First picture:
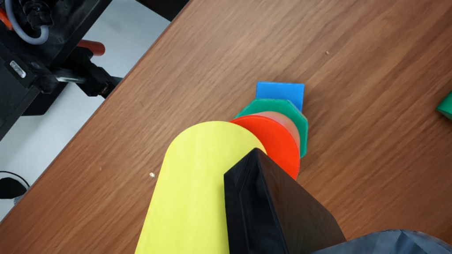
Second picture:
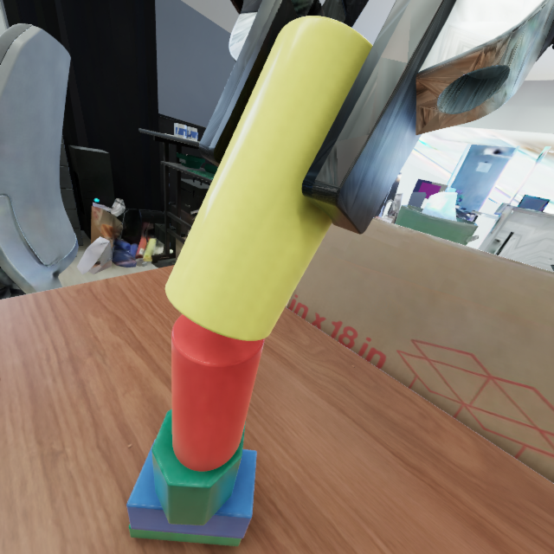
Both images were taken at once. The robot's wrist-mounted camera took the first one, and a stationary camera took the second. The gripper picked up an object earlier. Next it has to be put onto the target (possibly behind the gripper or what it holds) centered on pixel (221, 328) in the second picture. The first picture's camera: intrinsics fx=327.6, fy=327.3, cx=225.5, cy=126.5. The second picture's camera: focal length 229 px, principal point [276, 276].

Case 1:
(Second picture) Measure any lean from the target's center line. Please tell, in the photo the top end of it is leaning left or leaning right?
right
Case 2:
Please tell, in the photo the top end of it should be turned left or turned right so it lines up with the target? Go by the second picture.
left
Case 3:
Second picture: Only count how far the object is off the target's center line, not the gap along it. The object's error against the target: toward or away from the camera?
Toward
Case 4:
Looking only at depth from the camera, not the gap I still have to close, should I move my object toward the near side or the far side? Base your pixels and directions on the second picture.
Toward the far side.
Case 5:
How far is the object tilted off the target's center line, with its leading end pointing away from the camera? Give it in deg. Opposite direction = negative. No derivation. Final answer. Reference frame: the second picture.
-13
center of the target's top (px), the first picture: [252, 161]
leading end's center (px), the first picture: [216, 168]
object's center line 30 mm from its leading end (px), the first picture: [217, 242]
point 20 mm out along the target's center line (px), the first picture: [241, 173]
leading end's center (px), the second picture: [221, 307]
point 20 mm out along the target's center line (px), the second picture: [227, 275]
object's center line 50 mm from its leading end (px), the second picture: [314, 128]
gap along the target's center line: 14.4 mm
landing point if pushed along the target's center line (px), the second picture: [217, 346]
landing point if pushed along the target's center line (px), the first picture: [227, 160]
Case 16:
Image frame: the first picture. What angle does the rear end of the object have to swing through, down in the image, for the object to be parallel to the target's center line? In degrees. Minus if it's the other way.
-18
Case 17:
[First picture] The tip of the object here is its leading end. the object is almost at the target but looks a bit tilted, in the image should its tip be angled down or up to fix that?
its tip should be angled down.
